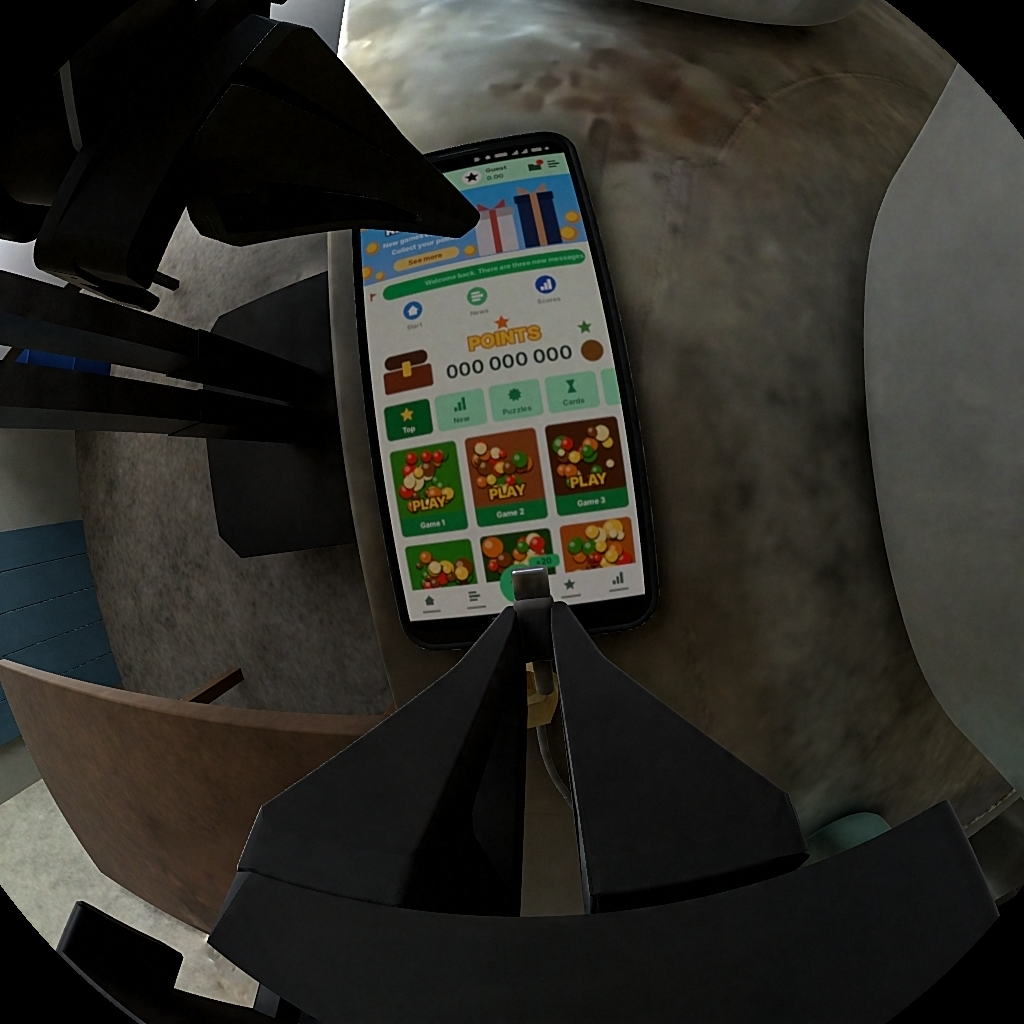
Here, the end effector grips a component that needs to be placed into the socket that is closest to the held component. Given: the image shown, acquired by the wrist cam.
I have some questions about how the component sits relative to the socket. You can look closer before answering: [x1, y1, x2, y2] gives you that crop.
[460, 590, 610, 740]
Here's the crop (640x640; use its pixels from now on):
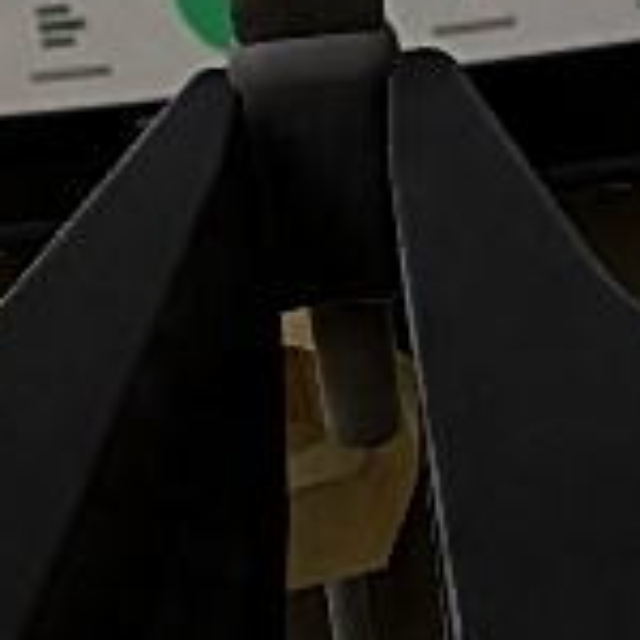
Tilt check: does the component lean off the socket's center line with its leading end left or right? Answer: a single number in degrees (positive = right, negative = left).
-5
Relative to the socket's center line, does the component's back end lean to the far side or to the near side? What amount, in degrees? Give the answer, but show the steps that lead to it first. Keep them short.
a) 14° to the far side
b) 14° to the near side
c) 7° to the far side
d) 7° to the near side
If it were straight, the component would be seen about 31° from end-on
It's seen about 45° from end-on
Its back end leans 45 - 31 = 14° to the far side, so its leading end points to the near side
So: a
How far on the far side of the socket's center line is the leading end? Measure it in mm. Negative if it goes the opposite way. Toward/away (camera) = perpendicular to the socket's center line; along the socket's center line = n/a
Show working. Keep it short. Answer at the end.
Leading end at (365, 422), socket at (278, 401)
Gap along the axis ≈ 2.2 mm
Pushed straight in, it lands at (369, 439)
Its miss has a component of 62.1 px to the near side
Scale that way ≈ 13.31 px/mm
Offset = 62.1 / 13.31 = 4.7 mm
So: -4.7
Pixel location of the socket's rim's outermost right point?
(343, 382)
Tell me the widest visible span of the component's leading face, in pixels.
79
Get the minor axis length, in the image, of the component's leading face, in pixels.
54
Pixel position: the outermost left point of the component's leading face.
(326, 430)
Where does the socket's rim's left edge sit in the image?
(213, 418)
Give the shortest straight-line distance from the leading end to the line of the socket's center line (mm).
6.7
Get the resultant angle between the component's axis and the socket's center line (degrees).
15
